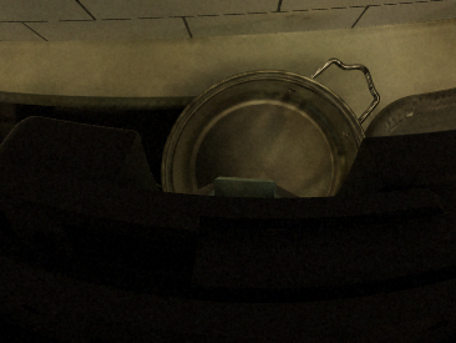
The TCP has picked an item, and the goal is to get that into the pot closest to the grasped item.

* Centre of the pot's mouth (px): [268, 171]
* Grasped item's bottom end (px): [243, 203]
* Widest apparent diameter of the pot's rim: 203 px
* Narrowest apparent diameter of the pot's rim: 193 px
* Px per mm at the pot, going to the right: 2.2
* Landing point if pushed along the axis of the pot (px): [243, 201]

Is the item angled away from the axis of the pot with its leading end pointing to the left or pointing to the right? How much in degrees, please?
Unclear from this view: somewhere between 29° left and 45° right. A closer look or another angle would help.

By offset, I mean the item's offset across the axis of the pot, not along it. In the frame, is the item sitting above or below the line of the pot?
Below

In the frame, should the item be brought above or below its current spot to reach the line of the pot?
Above

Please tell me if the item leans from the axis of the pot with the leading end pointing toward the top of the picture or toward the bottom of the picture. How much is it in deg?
Hard to tell from this view: somewhere between 16° up and 59° down. I'd look again from closer, or from another side.
